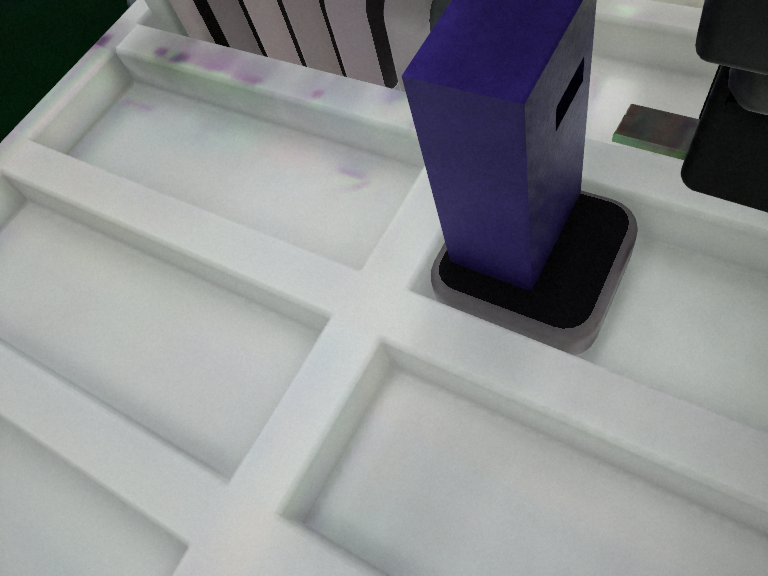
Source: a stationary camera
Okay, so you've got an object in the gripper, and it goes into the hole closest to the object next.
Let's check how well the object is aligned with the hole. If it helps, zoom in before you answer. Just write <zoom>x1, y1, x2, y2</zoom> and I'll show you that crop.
<zoom>520, 0, 730, 210</zoom>
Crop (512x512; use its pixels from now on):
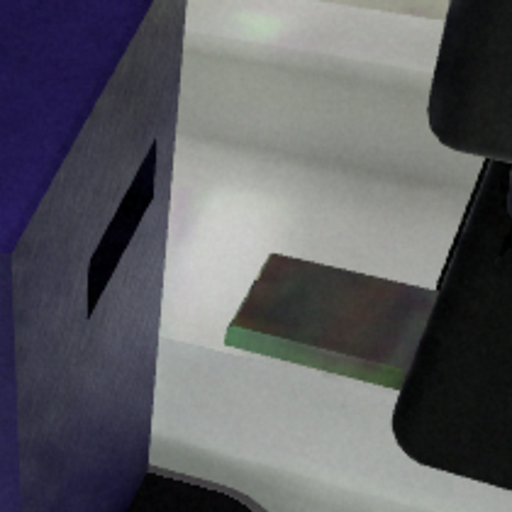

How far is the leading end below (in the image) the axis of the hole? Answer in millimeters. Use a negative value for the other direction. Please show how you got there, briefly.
Leading end at (246, 296), hole at (122, 229)
Gap along the axis ≈ 11.7 mm
Pushed straight in, it lands at (111, 265)
Its miss has a component of 38.2 px down in the image
Scale that way ≈ 12.39 px/mm
Offset = 38.2 / 12.39 = 3.1 mm
=> +3.1

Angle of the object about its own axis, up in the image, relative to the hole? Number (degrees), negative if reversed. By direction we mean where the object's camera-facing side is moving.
+7

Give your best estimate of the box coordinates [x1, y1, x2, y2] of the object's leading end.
[223, 249, 270, 344]

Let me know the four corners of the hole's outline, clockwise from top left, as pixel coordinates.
(157, 133), (153, 197), (86, 323), (88, 263)

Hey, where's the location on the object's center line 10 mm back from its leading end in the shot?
(370, 327)

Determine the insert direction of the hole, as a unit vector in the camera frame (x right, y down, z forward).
[-0.85, -0.34, 0.40]

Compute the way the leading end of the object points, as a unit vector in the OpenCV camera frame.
[-0.84, -0.36, 0.41]
